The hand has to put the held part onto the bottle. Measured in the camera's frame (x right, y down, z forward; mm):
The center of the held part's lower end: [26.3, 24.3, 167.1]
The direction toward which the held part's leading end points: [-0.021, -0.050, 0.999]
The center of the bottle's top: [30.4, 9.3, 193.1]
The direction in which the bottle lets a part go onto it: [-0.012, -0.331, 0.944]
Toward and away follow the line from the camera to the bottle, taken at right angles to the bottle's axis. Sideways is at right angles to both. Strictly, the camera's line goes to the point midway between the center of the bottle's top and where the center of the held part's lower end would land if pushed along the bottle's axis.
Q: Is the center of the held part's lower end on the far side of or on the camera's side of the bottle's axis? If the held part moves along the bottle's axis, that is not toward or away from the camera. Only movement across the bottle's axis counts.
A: far side
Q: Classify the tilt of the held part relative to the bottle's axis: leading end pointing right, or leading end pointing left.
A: left
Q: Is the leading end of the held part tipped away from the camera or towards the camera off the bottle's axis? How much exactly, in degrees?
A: away, 15°
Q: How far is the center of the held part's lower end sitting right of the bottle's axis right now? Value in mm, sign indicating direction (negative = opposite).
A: -6.2
